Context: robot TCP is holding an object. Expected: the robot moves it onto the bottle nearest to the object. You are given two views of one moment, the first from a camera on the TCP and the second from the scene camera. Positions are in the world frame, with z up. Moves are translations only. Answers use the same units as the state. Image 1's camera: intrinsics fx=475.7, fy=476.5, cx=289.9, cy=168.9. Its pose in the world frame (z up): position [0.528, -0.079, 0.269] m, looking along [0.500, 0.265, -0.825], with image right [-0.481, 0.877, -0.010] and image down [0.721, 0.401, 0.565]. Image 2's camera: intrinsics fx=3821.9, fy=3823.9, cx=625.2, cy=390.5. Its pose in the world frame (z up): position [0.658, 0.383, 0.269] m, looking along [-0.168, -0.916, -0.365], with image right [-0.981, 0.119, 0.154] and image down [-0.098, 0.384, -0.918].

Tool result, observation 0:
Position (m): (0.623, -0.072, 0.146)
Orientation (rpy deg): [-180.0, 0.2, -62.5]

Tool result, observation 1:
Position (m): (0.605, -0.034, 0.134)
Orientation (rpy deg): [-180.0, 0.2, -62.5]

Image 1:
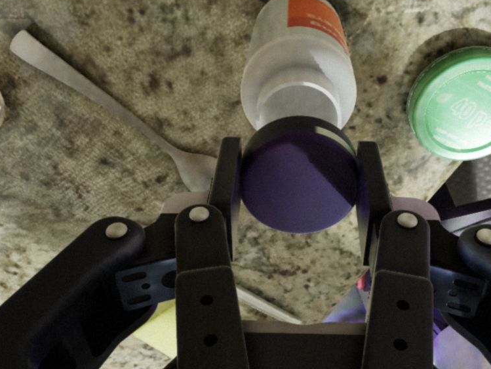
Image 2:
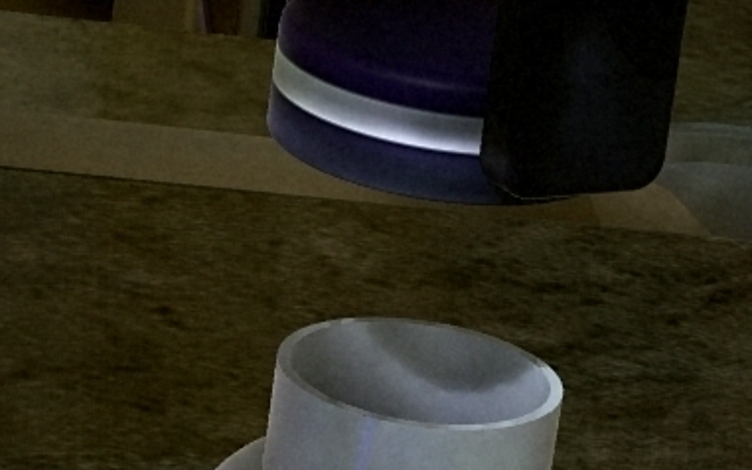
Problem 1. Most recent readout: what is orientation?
[-180.0, 0.2, -62.5]
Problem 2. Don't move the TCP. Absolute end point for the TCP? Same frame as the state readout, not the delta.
(0.605, -0.034, 0.134)
